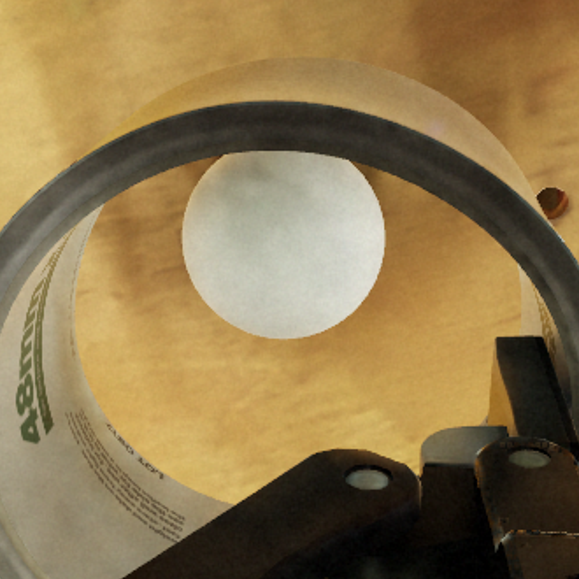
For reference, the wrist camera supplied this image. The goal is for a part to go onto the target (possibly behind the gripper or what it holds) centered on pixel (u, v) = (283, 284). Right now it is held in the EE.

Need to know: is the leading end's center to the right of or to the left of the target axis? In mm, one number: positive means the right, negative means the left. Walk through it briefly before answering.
Leading end at x=295, y=312, target at x=283, y=284
Gap along the axis ≈ 9.9 mm
Pushed straight on, it lands at x=294, y=285
Its miss has a component of 11.0 px to the right
Scale that way ≈ 5.49 px/mm
Offset = 11.0 / 5.49 = 2.0 mm
Answer: 2.0
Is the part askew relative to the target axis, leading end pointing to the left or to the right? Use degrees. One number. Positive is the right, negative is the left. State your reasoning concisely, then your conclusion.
Leading end at x=295, y=312
30 mm back along its center line: x=281, y=377
If it were straight, that would be at x=296, y=409
The difference has a component of 14.5 px to the left
At about 6.63 px/mm, that's 14.5 / 6.63 = 2.2 mm
Its rear end leans asin(2.2 / 30) = 4° that way, so its leading end points to the right
Answer: 4
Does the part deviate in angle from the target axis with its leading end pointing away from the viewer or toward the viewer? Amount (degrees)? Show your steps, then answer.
If it were straight, the part would be seen about 29° from end-on
It's seen about 19° from end-on
Its rear end leans 29 - 19 = 10° toward the viewer, so its leading end points away from the viewer
Answer: away, 10°
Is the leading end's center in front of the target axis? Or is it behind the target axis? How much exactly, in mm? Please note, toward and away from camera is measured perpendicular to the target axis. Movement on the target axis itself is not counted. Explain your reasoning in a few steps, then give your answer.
Leading end at x=295, y=312, target at x=283, y=284
Gap along the axis ≈ 9.9 mm
Pushed straight on, it lands at x=294, y=285
Its miss has a component of 1.8 px away from the viewer
Scale that way ≈ 4.83 px/mm
Offset = 1.8 / 4.83 = 0.4 mm
Answer: behind, 0.4 mm
